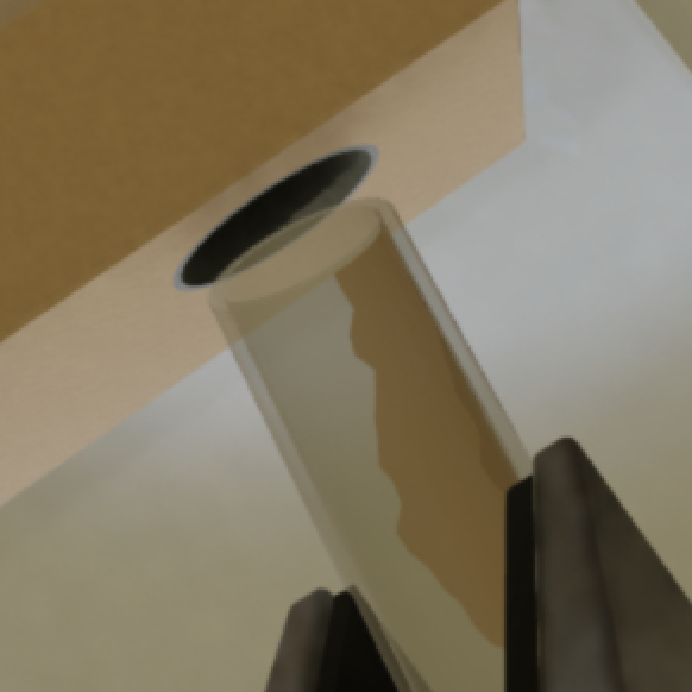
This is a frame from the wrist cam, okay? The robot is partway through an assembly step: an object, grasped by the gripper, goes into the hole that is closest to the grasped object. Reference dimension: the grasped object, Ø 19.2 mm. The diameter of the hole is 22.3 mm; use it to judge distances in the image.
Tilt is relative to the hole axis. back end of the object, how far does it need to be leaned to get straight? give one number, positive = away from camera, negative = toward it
+3.9°
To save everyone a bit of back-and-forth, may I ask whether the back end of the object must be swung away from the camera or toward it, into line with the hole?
Away
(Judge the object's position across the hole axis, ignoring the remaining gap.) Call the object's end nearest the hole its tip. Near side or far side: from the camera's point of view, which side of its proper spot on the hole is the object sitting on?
Near side
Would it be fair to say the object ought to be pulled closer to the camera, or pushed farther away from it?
pushed
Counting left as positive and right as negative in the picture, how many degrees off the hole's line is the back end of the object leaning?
6.1°
